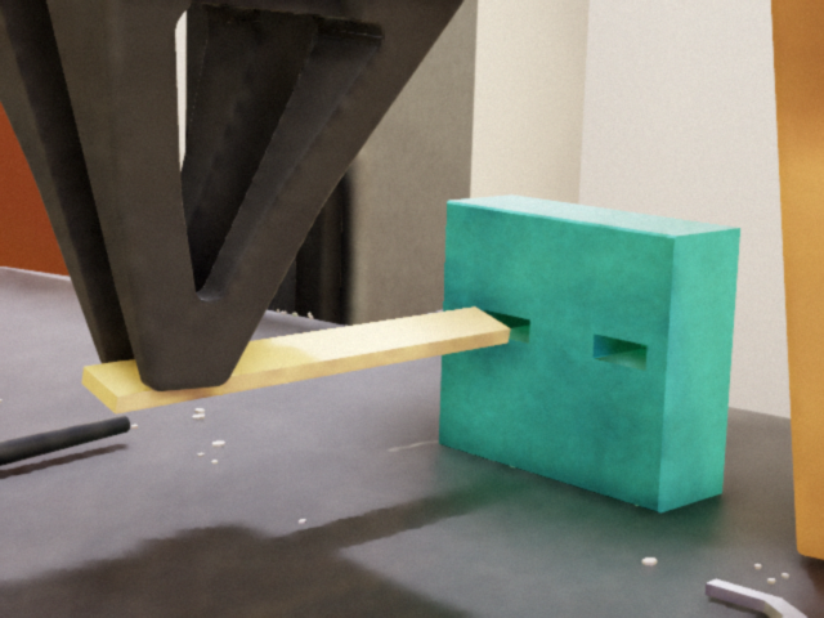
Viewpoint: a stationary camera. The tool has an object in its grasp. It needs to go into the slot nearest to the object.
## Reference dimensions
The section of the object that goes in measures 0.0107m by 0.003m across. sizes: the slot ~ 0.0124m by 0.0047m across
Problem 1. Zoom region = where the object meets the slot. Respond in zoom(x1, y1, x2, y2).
zoom(320, 200, 560, 440)
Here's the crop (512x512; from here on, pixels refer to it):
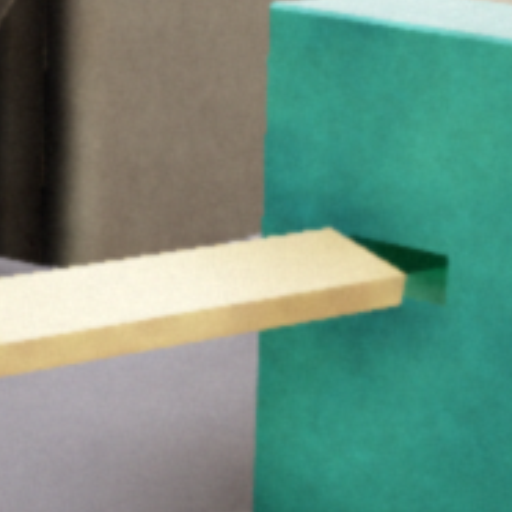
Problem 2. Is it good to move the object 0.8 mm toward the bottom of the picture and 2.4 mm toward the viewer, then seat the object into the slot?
Not yet. That move goes the wrong way. Roll the object 14 degrees anticlockwise, as seen from its tail end. Shift the object 0.8 mm toward the bottom of the picture and 2.4 mm away from the viewer. Then guide it straight in.
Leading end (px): (367, 265)
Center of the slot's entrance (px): (396, 270)
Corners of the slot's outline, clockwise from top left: (349, 234), (448, 255), (446, 306), (347, 283)
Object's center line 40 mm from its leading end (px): (25, 320)
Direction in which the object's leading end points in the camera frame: [0.73, -0.11, 0.67]
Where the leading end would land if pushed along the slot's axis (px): (414, 257)
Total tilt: 1 degree
